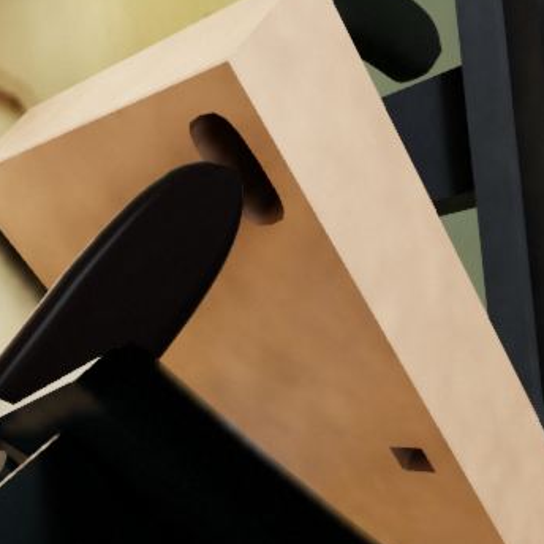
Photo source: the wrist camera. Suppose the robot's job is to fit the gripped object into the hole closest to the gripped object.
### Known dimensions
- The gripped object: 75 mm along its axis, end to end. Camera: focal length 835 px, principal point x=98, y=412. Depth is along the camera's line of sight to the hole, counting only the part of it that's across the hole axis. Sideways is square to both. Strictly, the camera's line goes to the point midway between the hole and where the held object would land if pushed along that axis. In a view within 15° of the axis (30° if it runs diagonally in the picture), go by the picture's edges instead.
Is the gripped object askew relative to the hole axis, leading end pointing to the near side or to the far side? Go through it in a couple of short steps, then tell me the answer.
If it were straight, the gripped object would be seen about 48° from end-on
It's seen about 57° from end-on
Its back end leans 57 - 48 = 9° to the far side, so its leading end points to the near side
Answer: near side

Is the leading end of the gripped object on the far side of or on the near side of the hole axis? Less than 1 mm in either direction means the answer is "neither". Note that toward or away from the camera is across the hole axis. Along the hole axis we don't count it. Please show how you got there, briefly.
Leading end at x=227, y=175, hole at x=236, y=171
Gap along the axis ≈ 6.5 mm
Pushed straight in, it lands at x=251, y=144
Its miss has a component of 30.2 px to the near side
Scale that way ≈ 5.49 px/mm
Offset = 30.2 / 5.49 = 5.5 mm
Answer: near side

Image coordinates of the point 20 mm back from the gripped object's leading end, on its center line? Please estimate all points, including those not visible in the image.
x=132, y=288

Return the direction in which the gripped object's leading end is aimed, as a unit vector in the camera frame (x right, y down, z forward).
[0.61, -0.75, 0.26]

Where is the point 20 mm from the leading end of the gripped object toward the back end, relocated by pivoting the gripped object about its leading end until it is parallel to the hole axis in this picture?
x=142, y=280
